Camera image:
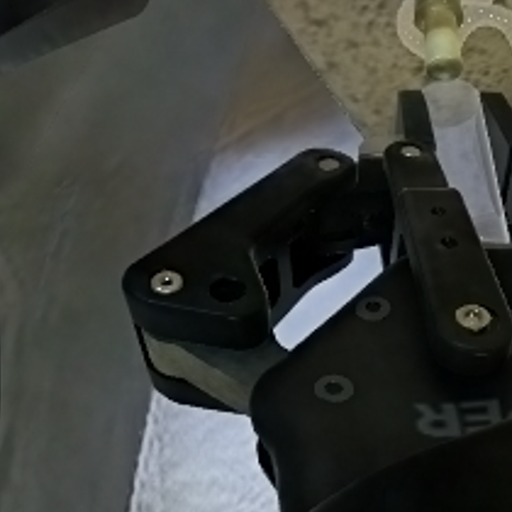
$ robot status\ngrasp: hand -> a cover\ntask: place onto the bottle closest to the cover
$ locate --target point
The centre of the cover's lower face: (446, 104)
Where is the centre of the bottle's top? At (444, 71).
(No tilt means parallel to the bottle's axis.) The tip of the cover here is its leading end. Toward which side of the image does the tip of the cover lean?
Left
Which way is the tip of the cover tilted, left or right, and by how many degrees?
Left, 4 degrees
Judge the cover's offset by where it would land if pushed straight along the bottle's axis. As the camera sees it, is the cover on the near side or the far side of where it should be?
the far side
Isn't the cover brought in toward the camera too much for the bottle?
No
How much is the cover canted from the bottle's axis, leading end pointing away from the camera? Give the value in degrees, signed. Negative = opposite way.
1
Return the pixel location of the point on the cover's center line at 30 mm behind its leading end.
(459, 180)
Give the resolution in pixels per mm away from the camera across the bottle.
2.3
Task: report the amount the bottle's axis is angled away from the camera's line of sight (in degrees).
42 degrees
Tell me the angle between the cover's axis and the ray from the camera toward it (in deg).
45 degrees
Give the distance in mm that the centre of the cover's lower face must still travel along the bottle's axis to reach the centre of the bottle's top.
13.3 mm
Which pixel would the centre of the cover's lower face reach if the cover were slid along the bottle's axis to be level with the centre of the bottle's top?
(444, 75)
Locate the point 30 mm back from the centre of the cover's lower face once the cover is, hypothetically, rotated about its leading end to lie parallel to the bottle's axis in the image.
(452, 182)
